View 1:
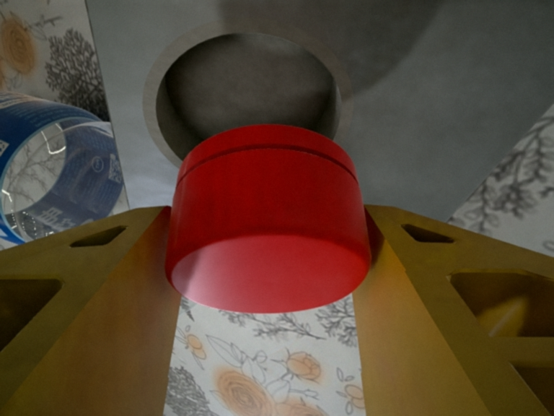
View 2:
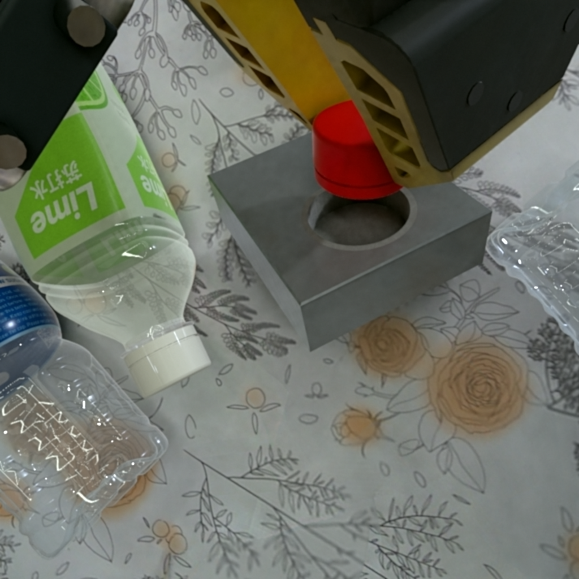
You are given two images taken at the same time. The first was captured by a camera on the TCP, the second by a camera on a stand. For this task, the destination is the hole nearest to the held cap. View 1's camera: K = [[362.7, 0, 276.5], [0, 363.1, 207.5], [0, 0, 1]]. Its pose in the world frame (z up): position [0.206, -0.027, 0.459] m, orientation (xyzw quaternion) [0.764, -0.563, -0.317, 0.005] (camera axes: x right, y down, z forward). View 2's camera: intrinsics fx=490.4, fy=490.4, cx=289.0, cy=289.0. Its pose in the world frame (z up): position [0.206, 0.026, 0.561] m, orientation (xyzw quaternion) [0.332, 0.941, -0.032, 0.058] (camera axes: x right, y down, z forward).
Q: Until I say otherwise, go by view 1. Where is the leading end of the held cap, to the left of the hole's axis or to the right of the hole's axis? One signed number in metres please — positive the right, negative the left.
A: 0.003
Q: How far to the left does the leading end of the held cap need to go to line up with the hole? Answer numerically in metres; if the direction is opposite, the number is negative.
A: 0.003
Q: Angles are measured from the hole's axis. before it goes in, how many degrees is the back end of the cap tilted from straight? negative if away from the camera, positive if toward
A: -4°
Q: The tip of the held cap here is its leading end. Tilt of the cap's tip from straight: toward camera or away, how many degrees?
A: Toward, 4°
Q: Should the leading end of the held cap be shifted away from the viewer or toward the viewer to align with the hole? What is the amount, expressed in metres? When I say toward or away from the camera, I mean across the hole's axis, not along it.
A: Toward, 0.005 m
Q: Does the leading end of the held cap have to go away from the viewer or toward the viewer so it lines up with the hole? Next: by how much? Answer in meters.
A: Toward, 0.005 m
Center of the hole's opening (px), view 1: (250, 124)
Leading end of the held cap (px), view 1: (268, 189)
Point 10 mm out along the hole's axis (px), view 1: (250, 164)
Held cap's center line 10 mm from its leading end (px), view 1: (269, 241)
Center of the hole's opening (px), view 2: (357, 210)
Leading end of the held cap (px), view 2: (363, 171)
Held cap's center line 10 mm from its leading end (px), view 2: (363, 141)
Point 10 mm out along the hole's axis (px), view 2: (356, 184)
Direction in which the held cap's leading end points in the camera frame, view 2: [0.09, 0.69, 0.71]
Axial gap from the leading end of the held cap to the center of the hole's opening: 0.011 m
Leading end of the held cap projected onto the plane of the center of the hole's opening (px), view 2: (364, 198)
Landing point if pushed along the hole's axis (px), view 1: (266, 146)
